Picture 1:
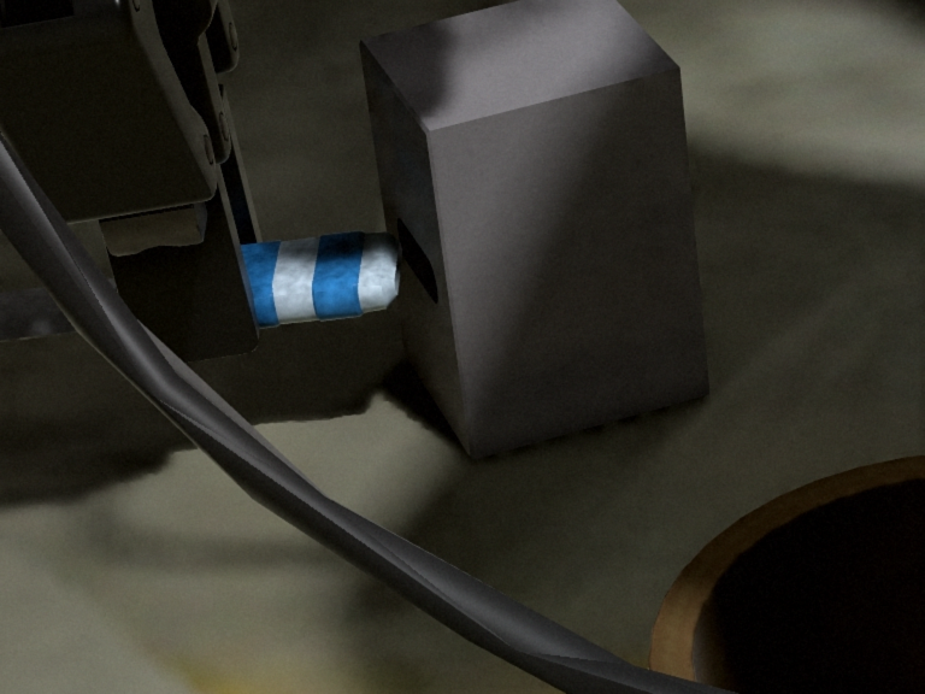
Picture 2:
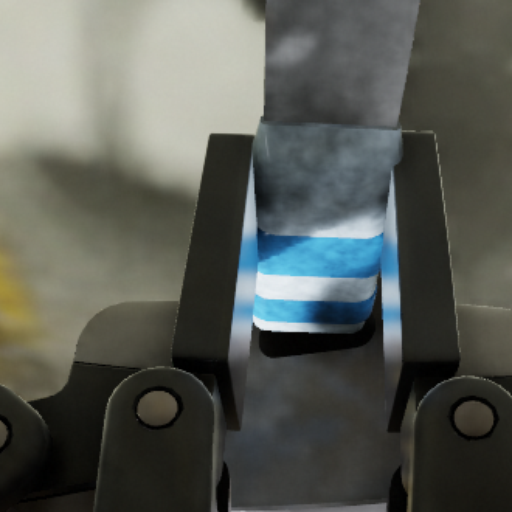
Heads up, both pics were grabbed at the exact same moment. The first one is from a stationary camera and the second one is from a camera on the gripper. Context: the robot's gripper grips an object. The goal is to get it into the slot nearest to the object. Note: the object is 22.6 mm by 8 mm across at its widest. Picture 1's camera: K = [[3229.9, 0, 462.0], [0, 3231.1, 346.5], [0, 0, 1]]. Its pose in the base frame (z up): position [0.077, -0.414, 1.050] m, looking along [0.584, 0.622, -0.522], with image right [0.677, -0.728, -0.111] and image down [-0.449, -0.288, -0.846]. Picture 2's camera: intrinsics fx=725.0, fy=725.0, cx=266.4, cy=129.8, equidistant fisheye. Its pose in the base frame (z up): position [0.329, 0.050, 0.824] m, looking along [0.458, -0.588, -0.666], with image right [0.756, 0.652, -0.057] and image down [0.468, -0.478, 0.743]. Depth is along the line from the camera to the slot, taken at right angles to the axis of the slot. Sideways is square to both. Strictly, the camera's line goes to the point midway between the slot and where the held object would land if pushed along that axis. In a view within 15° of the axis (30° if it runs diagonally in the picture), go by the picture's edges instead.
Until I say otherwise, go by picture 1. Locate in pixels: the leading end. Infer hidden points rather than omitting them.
(398, 268)

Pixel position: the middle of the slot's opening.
(417, 260)

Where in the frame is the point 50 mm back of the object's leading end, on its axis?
(127, 301)

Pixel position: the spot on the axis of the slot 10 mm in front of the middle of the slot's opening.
(364, 274)

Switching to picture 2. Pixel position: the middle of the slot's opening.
(315, 332)

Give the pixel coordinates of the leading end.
(308, 322)

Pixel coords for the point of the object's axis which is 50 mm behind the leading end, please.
(329, 138)

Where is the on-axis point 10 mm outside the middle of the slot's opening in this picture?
(299, 309)

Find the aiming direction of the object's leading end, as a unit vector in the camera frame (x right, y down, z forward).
[-0.01, 0.71, 0.71]

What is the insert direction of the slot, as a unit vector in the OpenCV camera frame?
[0.35, 0.64, 0.69]

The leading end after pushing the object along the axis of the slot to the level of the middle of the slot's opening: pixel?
(313, 330)

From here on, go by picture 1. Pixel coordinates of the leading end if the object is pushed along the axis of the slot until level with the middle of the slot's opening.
(418, 262)

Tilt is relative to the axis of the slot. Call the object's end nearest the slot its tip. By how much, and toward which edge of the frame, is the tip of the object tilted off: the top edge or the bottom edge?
8° toward the bottom edge

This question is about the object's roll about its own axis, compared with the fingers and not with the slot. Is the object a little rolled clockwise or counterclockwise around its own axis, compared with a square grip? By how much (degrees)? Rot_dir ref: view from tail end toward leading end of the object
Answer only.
counterclockwise, 1°

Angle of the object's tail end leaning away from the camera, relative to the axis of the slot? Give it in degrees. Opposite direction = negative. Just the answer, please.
20

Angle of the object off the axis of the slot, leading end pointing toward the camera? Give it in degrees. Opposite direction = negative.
20

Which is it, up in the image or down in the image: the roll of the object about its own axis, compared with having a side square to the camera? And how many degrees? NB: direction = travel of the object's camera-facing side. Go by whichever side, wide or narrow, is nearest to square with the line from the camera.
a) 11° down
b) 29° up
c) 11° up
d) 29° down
d

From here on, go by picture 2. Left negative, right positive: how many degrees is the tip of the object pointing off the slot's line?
-19°

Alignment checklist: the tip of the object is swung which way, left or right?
left

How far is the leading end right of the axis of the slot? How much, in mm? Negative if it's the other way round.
-0.2
